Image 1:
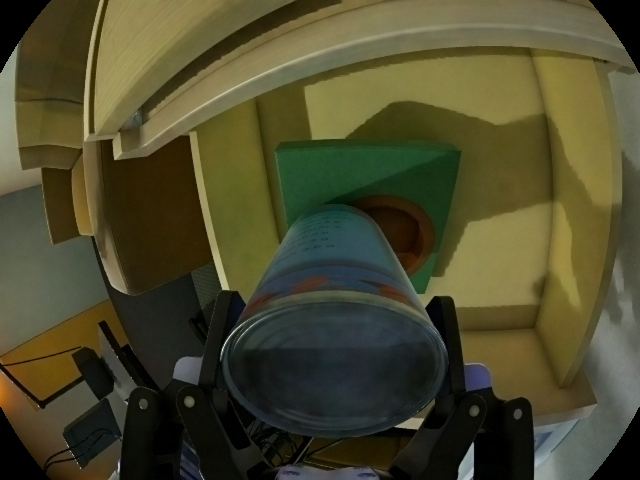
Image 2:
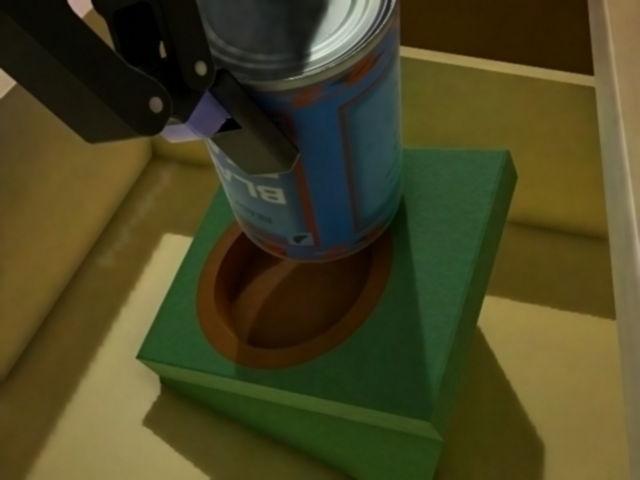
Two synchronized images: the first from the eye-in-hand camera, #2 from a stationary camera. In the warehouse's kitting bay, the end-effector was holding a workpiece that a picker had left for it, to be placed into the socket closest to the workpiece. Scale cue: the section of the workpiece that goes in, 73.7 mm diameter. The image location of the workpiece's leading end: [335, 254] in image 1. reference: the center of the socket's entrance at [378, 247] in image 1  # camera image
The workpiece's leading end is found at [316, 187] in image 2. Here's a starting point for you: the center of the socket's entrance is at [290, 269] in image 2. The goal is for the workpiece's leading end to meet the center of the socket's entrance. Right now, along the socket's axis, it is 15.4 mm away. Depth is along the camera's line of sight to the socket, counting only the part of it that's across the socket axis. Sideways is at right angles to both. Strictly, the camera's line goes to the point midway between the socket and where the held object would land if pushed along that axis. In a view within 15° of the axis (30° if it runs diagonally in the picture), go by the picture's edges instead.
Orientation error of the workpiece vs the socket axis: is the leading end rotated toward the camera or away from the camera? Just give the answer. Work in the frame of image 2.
Away
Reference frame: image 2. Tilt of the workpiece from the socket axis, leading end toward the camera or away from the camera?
Away
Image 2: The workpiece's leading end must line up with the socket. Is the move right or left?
Left
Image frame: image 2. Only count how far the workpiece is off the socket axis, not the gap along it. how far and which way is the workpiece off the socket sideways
30 mm right
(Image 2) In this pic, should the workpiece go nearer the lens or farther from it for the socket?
Nearer
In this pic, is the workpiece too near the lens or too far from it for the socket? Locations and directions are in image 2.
Too far
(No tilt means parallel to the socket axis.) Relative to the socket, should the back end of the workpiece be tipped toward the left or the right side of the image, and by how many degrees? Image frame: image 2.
Toward the left side, 11 degrees
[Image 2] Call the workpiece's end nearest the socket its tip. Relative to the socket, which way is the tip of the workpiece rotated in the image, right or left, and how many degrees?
Left, 11 degrees
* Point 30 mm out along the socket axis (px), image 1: [383, 275]
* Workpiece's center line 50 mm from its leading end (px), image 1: [334, 292]
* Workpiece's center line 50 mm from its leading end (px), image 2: [301, 115]
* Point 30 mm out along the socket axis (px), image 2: [259, 231]
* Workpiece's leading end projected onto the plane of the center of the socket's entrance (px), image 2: [329, 207]
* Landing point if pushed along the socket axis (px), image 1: [335, 241]
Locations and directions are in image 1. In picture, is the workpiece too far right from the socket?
No
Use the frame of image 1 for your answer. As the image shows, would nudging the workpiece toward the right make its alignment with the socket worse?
No
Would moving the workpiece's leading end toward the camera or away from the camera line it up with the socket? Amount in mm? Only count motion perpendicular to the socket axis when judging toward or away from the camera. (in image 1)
Away, 10 mm
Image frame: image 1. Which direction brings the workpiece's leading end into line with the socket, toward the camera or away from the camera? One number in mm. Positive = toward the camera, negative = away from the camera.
-10
